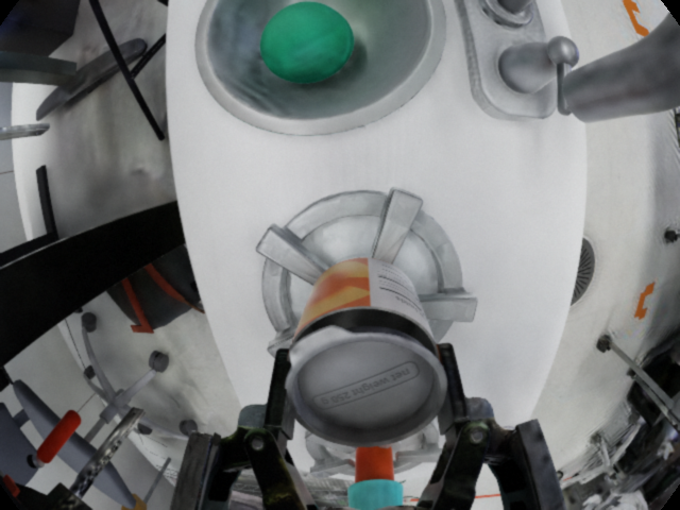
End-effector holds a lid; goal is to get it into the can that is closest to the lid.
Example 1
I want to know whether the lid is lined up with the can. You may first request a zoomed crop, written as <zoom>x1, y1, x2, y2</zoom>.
<zoom>280, 260, 510, 490</zoom>
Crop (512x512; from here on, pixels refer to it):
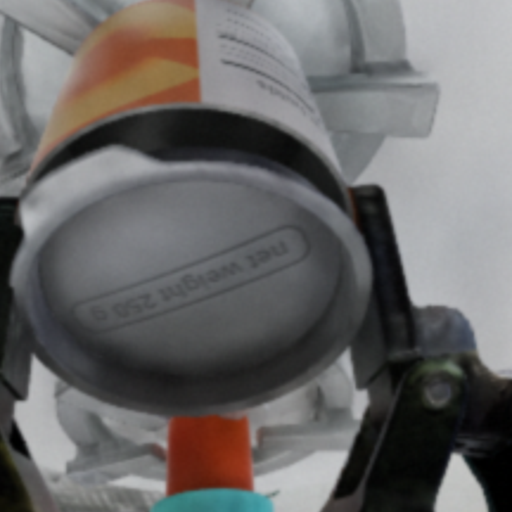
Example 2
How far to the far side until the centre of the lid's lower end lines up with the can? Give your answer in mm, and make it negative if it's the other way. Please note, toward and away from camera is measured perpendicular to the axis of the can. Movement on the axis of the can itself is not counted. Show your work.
Leading end at [190, 280], can at [184, 250]
Gap along the axis ≈ 1.9 mm
Pushed straight in, it lands at [190, 273]
Its miss has a component of 23.3 px to the far side
Scale that way ≈ 3.74 px/mm
Offset = 23.3 / 3.74 = 6.2 mm
=> -6.2
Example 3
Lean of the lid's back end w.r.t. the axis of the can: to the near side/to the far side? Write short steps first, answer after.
If it were straight, the lid would be seen about 45° from end-on
It's seen about 42° from end-on
Its back end leans 45 - 42 = 3° to the near side, so its leading end points to the far side
=> near side
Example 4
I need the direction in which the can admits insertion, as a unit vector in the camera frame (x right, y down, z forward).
[0.07, -0.31, 0.95]
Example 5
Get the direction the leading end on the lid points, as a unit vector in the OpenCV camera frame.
[0.06, -0.27, 0.96]
